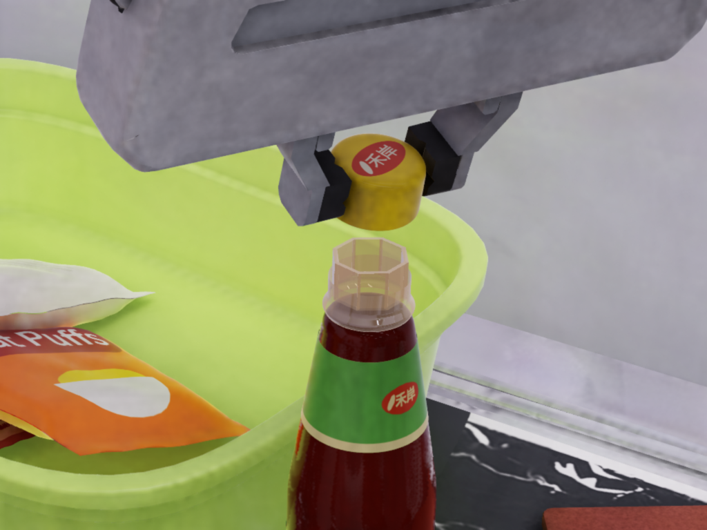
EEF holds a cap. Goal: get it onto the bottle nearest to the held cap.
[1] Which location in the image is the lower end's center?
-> (371, 201)
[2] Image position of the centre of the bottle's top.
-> (370, 255)
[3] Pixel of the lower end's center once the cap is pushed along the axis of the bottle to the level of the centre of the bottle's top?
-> (369, 255)
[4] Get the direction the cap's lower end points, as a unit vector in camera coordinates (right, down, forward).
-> [-0.13, 0.77, 0.62]
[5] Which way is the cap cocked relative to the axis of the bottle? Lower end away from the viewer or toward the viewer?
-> away
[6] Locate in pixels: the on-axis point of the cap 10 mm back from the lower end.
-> (375, 176)
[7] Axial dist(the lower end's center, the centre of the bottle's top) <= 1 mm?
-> no
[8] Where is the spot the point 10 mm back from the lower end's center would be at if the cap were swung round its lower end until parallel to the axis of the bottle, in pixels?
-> (372, 173)
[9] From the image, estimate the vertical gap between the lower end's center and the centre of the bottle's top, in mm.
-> 19.7
